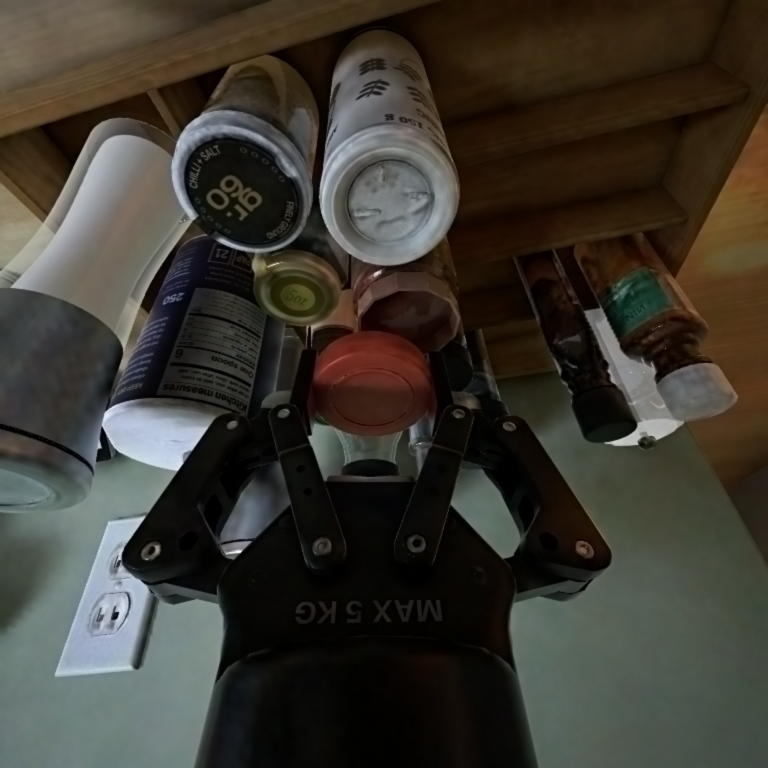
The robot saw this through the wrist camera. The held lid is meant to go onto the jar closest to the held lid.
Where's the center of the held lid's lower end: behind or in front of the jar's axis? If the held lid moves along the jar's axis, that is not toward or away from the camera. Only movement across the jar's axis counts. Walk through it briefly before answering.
Leading end at [371, 377], jar at [408, 327]
Gap along the axis ≈ 17.7 mm
Pushed straight on, it lands at [371, 349]
Its miss has a component of 19.4 px away from the viewer
Scale that way ≈ 1.36 px/mm
Offset = 19.4 / 1.36 = 14.3 mm
Answer: behind
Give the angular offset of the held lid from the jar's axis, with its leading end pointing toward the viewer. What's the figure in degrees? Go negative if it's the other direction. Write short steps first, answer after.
Leading end at [371, 377]
10 mm back along its center line: [372, 392]
If it were straight, that would be at [372, 395]
The difference has a component of 2.4 px toward the viewer
At about 1.19 px/mm, that's 2.4 / 1.19 = 2.0 mm
Its rear end leans asin(2.0 / 10) = 12° that way, so its leading end points away from the viewer
Answer: -12
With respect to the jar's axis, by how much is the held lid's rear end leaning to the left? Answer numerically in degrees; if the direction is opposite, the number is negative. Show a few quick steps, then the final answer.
Leading end at [371, 377]
10 mm back along its center line: [372, 392]
If it were straight, that would be at [372, 395]
The difference has a component of 0.1 px to the right
At about 2.15 px/mm, that's 0.1 / 2.15 = 0.0 mm
Its rear end leans asin(0.0 / 10) = 0° that way
Answer: 0
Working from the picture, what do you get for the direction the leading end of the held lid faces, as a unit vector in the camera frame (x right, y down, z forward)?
[-0.03, -0.69, 0.73]
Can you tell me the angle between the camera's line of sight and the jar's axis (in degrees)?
47
